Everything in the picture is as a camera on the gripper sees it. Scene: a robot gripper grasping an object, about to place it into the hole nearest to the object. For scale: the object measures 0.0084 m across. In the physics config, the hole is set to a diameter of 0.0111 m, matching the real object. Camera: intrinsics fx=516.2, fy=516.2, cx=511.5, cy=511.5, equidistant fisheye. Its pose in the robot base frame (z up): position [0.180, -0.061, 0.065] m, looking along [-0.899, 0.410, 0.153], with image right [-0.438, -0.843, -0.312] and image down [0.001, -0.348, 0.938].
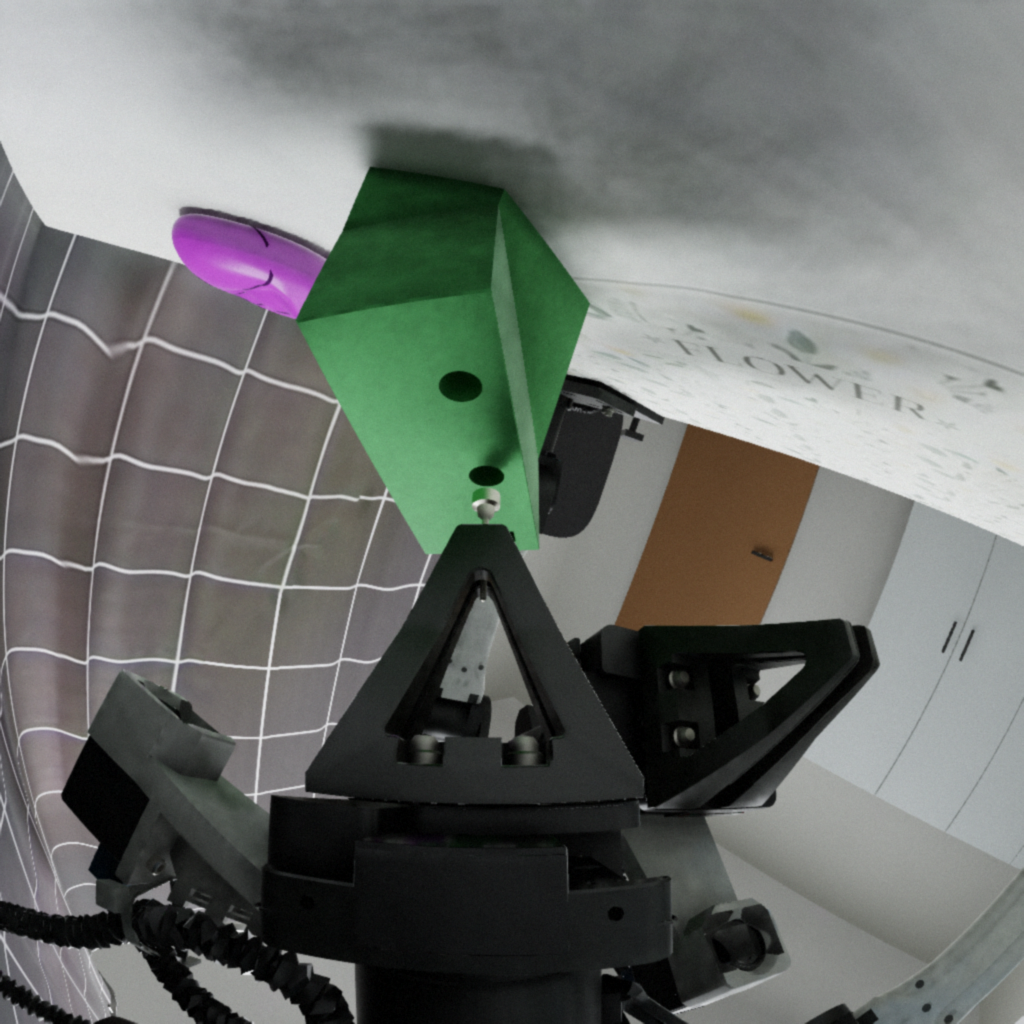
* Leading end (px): (486, 495)
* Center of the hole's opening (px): (486, 476)
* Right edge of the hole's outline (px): (504, 477)
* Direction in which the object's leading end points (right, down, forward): [0.00, -0.85, 0.52]
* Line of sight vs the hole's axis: 55°
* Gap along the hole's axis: 8.2 mm
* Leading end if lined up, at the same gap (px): (485, 498)
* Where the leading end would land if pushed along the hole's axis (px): (487, 473)
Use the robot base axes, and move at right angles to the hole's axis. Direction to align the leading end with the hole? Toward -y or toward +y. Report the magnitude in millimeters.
+y, 0.6 mm
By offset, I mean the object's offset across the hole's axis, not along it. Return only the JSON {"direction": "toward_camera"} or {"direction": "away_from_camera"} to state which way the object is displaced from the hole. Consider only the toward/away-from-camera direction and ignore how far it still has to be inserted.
{"direction": "toward_camera"}
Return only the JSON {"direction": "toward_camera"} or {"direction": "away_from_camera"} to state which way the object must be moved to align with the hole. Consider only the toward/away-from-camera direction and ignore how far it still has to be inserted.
{"direction": "away_from_camera"}
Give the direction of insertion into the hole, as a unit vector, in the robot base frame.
[-0.48, 0.50, -0.72]
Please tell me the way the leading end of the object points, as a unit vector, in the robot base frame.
[-0.47, 0.51, -0.72]
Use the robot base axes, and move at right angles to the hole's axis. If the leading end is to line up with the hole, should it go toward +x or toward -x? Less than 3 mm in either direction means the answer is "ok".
ok
